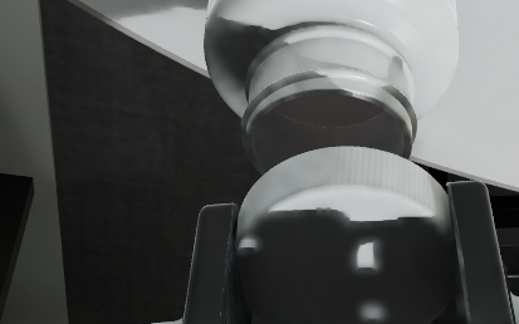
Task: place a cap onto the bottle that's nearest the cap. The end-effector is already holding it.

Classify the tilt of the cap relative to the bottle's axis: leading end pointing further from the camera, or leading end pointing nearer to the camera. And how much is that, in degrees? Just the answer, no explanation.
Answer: Further, 12 degrees
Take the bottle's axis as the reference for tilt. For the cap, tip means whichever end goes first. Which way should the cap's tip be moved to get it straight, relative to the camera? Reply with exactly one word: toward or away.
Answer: toward
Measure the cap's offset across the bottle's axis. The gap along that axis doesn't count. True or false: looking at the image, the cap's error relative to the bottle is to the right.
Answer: True
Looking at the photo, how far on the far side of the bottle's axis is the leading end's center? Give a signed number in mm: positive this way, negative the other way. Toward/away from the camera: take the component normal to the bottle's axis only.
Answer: -8
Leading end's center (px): [346, 233]
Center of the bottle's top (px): [328, 147]
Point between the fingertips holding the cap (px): [346, 226]
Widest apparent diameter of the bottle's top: 168 px
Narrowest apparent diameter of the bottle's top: 109 px
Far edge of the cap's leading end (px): [344, 308]
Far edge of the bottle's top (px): [328, 199]
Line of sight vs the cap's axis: 42 degrees
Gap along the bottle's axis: 27 mm
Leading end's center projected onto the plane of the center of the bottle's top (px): [347, 123]
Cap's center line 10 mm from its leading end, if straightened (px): [346, 278]
